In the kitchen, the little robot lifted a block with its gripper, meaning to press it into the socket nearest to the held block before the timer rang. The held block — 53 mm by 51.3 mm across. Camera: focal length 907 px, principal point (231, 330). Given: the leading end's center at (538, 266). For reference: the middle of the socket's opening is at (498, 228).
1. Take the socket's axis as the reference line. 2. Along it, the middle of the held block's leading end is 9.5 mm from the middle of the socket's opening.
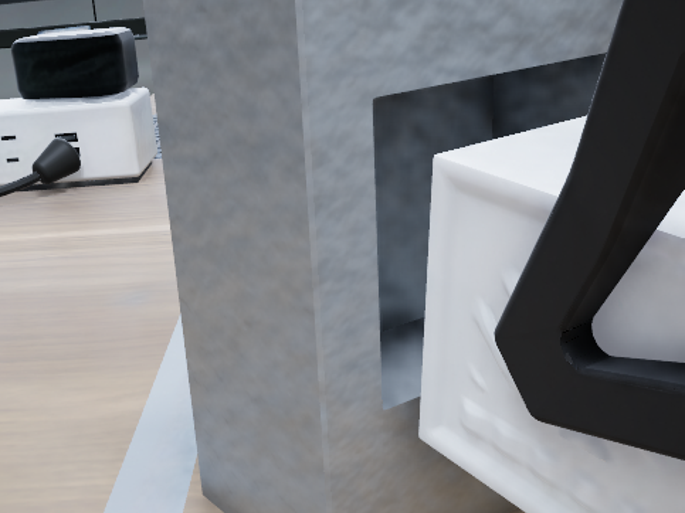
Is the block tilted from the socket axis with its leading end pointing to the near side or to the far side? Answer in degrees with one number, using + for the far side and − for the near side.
-1
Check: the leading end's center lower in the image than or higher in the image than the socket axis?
lower
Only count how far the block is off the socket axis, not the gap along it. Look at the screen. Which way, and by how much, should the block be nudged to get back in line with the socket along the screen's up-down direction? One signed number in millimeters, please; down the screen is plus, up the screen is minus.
-4.7 mm
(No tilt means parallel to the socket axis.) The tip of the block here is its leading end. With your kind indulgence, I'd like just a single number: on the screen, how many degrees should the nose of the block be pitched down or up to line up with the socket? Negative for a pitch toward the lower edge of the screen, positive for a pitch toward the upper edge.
-6°
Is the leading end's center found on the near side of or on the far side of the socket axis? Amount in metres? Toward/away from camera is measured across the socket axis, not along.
0.0018 m to the far side
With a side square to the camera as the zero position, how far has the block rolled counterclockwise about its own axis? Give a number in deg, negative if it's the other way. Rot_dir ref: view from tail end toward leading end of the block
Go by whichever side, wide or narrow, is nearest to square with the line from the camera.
30
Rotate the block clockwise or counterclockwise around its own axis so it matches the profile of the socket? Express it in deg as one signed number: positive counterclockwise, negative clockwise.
-1
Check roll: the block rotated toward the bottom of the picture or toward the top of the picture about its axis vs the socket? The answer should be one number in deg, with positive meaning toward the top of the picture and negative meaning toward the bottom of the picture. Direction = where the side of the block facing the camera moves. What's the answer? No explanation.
-1
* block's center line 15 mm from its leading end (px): (609, 296)
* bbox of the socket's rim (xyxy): [372, 51, 609, 411]
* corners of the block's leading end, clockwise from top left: (430, 153), (661, 94), (618, 350), (415, 437)
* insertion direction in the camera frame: [-0.52, -0.27, 0.81]
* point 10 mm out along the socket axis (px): (542, 239)
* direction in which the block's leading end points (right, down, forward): [-0.51, -0.38, 0.77]
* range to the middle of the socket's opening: 17.3 cm
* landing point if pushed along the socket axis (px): (496, 255)
